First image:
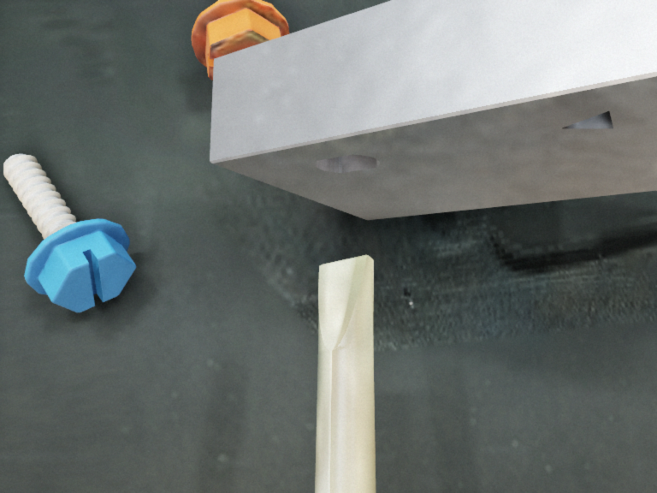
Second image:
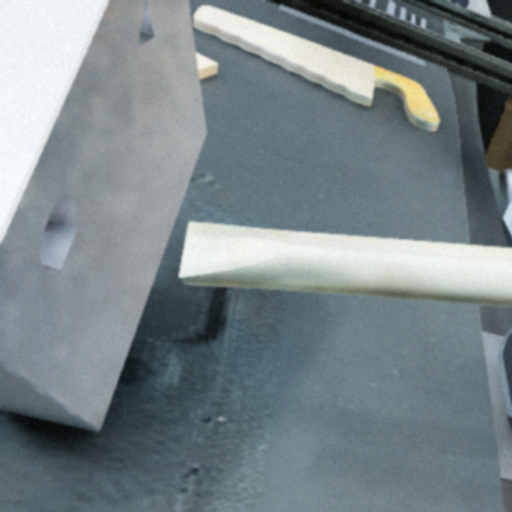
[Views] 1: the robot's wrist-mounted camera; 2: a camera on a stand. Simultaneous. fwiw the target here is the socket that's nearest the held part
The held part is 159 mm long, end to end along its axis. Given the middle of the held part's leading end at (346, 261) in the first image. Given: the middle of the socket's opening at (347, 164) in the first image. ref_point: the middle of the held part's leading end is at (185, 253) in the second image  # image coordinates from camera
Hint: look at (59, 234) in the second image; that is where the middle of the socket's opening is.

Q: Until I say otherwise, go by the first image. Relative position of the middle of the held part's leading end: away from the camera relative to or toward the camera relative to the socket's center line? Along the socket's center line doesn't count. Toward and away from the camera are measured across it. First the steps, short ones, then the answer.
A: The first image: leading end at (346, 261), socket at (347, 164)
The second image: leading end at (185, 253), socket at (59, 234)
Let g be the gap along the axis, d the offset away from the first image's camera, and s the offset to the right in the first image
s ≈ -0.2 mm
In the first image it looks 21.0 mm out along the axis: 0.96 g + 0.29 d = 21.0
In the second image it looks -3.5 mm across the axis (down is positive): 0.79 d - 0.61 s = -3.5
Solving: g = 23.3 mm, d = -4.6 mm
Answer: Toward
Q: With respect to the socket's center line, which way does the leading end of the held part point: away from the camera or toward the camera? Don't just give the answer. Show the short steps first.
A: If it were straight, the held part would be seen about 83° from end-on
It's seen about 68° from end-on
Its back end leans 83 - 68 = 15° toward the camera, so its leading end points away from the camera
Answer: Away
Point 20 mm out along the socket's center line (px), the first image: (346, 248)
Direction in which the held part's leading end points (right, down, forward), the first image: [0.02, -0.92, 0.40]
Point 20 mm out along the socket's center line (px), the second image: (167, 266)
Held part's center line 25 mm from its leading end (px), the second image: (312, 262)
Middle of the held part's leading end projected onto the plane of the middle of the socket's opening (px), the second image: (56, 213)
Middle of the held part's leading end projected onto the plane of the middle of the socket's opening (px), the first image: (346, 158)
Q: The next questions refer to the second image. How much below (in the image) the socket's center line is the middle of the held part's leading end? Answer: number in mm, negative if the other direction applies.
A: -3.6
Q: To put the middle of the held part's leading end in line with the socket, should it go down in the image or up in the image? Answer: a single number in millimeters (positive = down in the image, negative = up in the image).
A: 3.6
